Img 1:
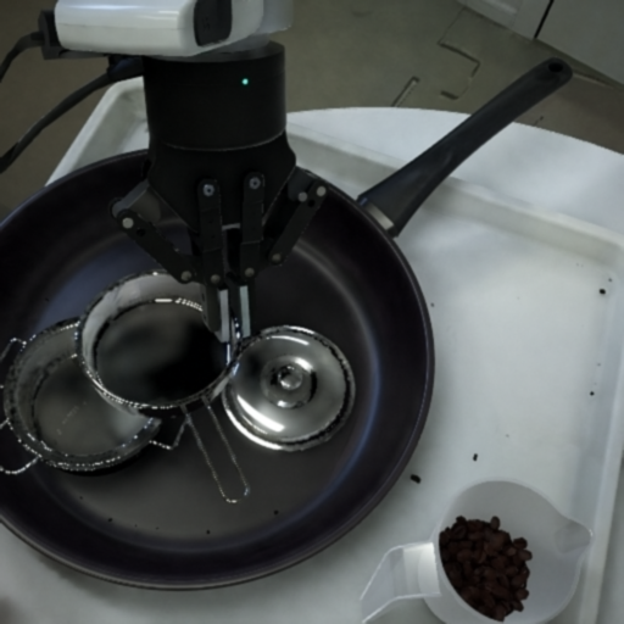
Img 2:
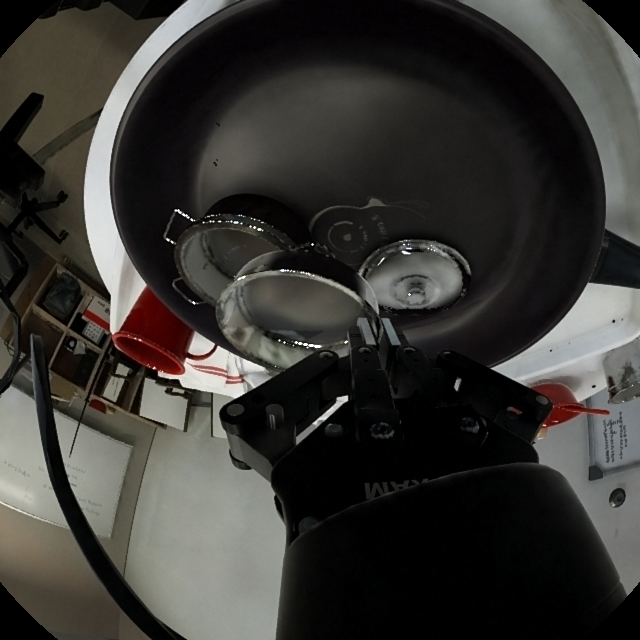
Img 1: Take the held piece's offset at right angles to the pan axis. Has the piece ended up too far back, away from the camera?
No
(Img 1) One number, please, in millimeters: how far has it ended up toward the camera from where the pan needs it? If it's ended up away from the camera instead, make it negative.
+14.8 mm
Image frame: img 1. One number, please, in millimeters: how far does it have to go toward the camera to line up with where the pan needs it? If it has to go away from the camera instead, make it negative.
-14.8 mm
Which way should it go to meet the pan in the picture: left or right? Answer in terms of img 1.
Right
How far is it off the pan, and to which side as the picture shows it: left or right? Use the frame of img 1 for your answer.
20.2 mm to the left
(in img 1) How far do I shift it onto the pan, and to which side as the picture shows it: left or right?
20.2 mm to the right
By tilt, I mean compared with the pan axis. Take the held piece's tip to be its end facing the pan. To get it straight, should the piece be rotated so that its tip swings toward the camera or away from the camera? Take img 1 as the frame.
Away from the camera
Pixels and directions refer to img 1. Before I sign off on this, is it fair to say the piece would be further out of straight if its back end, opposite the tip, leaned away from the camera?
Yes
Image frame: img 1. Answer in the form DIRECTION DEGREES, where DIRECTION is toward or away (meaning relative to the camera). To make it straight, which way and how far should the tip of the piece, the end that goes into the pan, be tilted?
away 6
